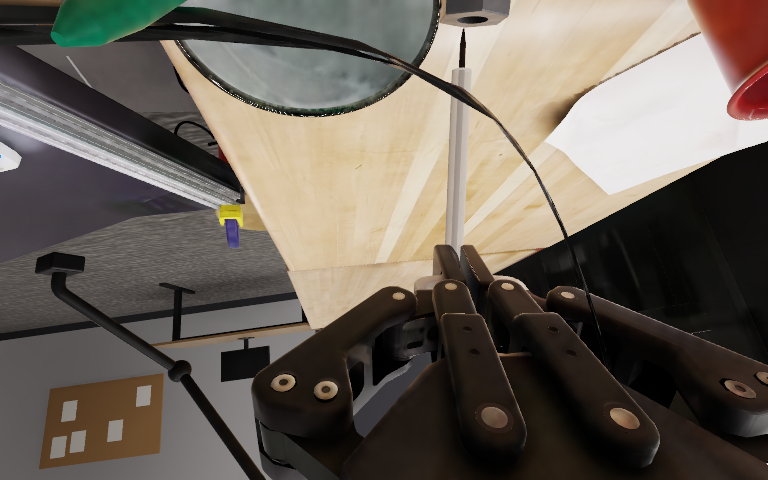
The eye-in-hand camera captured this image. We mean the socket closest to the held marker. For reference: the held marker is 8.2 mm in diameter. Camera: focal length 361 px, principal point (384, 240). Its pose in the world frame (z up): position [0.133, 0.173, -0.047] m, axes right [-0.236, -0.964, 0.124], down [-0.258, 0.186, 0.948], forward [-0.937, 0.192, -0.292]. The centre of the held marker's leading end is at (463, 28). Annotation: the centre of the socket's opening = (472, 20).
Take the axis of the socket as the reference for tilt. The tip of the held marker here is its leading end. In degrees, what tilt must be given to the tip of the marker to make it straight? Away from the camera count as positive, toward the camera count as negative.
-8.5°

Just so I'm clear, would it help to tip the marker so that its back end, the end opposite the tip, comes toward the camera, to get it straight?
No

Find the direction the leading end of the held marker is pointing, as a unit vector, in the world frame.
[0.42, -0.23, -0.88]

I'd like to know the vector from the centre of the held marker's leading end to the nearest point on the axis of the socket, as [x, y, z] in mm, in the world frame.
[-2.0, -3.3, -0.3]

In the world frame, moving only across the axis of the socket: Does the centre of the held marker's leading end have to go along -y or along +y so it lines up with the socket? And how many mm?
-y, 3 mm

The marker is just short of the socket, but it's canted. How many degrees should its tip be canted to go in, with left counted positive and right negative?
-2.6°

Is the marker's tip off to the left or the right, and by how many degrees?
The left, 2.6°
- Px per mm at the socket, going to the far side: 0.6
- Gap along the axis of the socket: 3 mm
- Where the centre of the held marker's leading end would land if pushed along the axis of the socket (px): (464, 19)
